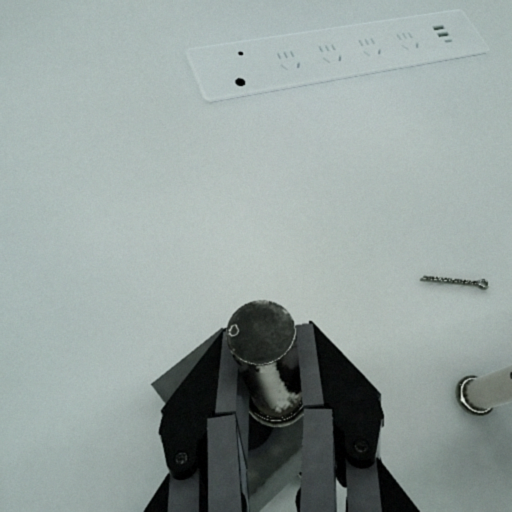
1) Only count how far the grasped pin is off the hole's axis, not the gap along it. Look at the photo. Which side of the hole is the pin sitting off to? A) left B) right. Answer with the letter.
B
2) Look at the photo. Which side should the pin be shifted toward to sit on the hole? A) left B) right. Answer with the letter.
A
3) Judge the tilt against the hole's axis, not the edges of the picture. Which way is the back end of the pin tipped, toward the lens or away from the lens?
Toward the lens
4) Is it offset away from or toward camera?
Toward
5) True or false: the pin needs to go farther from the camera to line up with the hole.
True
